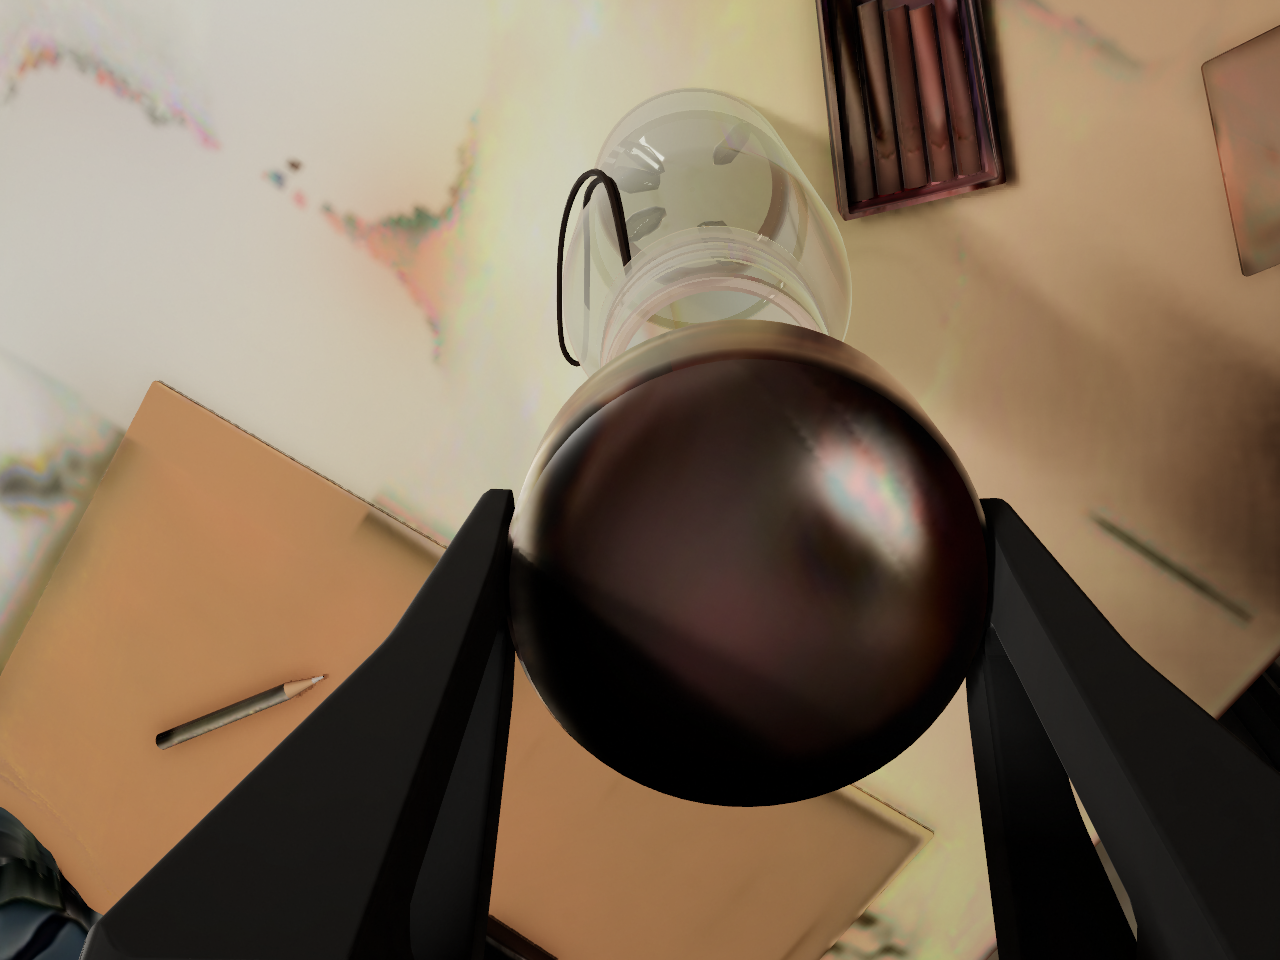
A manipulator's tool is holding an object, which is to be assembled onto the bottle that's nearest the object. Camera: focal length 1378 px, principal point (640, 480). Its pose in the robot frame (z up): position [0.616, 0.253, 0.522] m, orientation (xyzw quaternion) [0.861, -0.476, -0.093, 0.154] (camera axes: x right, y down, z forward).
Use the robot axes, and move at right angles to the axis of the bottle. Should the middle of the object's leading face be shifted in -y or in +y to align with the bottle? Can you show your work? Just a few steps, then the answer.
Move right ≈ 0.0 mm, along [0.65, -0.76, 0.00]
Move away from the camera ≈ 14.2 mm, along [-0.76, -0.65, 0.00]
y: 0.0 × -0.76 + 14.2 × -0.65 = -9.2 mm
=> -y

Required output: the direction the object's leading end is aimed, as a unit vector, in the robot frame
[-0.06, -0.05, -1.00]

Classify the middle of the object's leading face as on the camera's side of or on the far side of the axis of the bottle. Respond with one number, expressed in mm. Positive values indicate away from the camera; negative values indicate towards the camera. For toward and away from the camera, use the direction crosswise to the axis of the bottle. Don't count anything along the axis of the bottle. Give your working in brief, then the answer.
Leading end at (738, 535), bottle at (719, 393)
Gap along the axis ≈ 104.4 mm
Pushed straight on, it lands at (710, 324)
Its miss has a component of 69.9 px towards the camera
Scale that way ≈ 4.94 px/mm
Offset = 69.9 / 4.94 = 14.1 mm
=> -14.1

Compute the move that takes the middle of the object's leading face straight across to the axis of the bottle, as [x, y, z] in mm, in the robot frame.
[-10.7, -9.2, 0.0]

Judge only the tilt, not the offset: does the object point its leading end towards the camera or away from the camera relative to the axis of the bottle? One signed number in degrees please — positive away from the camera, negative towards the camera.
4

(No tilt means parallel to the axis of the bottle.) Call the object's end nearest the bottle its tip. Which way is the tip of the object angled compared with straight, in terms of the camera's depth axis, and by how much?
Away from the camera, 4°

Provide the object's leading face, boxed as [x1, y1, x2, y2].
[520, 318, 958, 733]

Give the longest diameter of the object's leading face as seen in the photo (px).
439

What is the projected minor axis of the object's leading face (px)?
413

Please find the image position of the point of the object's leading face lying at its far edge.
(765, 732)

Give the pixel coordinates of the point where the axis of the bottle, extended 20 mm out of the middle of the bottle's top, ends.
(724, 425)

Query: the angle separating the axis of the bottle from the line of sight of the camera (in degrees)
17

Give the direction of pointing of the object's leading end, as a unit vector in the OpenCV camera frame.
[0.02, -0.28, 0.96]

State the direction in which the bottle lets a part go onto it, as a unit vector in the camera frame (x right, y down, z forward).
[0.01, -0.35, 0.94]

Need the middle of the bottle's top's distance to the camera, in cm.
27.3 cm

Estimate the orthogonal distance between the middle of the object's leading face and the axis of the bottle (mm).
14.2
